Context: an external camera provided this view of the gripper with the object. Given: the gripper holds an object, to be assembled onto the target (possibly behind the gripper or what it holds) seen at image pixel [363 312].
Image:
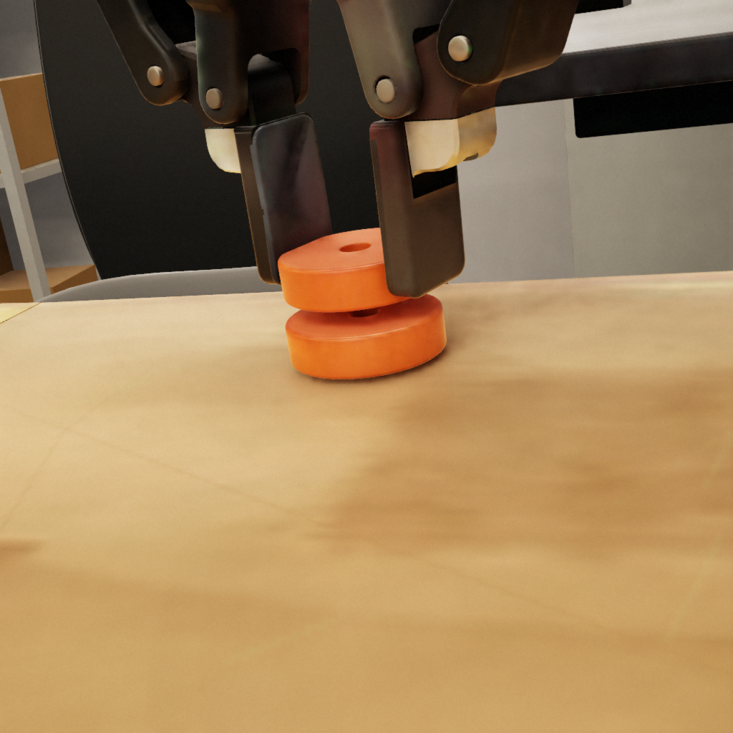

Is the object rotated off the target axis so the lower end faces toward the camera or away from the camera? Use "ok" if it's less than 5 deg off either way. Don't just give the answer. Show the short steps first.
Lower end at (362, 288)
10 mm back along its center line: (355, 247)
If it were straight, that would be at (356, 247)
The difference has a component of 0.2 px toward the camera
At about 0.95 px/mm, that's 0.2 / 0.95 = 0.2 mm
Its top leans asin(0.2 / 10) = 1° that way, so its lower end points away from the camera
Answer: ok
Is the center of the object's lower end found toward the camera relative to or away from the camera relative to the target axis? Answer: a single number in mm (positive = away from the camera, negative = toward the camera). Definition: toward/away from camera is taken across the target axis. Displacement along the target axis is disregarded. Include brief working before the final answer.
Lower end at (362, 288), target at (363, 312)
Gap along the axis ≈ 4.4 mm
Pushed straight on, it lands at (364, 306)
Its miss has a component of 5.1 px away from the camera
Scale that way ≈ 1.19 px/mm
Offset = 5.1 / 1.19 = 4.3 mm
Answer: 4.3
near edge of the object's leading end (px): (365, 312)
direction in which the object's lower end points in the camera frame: [0.14, 0.93, 0.35]
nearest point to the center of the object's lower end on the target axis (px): (360, 294)
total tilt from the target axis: 1 deg
